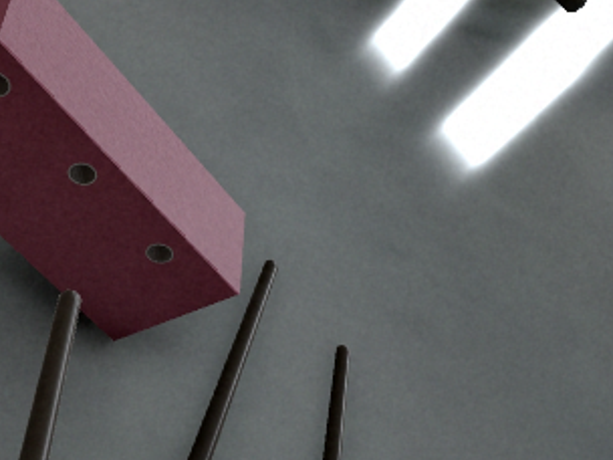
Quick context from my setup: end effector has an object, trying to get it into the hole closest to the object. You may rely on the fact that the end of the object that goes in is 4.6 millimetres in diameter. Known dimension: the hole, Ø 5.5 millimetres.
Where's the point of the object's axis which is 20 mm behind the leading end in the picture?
[53, 371]
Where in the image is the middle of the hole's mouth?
[82, 174]
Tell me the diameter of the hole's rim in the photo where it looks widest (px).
25
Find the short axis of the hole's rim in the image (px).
18
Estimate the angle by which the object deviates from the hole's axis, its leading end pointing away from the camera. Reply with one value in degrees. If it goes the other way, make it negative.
4
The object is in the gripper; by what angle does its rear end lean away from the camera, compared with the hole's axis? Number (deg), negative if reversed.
-4
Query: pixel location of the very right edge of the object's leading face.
[81, 297]
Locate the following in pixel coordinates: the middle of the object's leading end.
[70, 295]
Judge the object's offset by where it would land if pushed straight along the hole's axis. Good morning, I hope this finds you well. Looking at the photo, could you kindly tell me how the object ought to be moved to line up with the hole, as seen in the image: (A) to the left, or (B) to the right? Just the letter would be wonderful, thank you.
A
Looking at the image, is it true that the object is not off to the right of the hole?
No
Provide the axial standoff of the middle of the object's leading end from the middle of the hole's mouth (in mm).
35
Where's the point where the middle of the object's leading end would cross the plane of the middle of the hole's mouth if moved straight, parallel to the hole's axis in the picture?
[95, 177]
